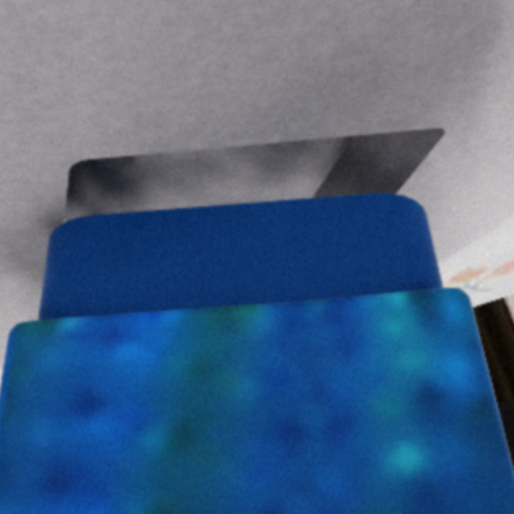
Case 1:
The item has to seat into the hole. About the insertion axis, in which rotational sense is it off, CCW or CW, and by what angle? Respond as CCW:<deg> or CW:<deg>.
CCW:17
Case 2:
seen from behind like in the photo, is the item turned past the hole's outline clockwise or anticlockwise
anticlockwise
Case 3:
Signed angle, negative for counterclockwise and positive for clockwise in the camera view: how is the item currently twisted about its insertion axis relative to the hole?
-17°
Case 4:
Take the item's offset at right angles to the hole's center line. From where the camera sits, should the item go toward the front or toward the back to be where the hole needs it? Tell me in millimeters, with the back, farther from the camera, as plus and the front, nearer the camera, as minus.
-1.3 mm
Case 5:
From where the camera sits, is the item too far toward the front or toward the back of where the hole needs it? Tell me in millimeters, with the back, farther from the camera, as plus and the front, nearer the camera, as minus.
+1.3 mm
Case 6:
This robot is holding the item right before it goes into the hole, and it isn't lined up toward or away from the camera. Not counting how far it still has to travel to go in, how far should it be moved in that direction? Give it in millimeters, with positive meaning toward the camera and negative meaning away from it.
+1.3 mm
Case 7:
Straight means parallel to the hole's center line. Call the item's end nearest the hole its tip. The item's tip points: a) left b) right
b
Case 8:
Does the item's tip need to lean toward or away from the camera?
It needs to lean toward the camera.
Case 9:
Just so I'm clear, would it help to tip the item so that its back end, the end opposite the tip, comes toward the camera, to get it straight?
No
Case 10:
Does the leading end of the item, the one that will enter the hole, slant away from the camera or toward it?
away
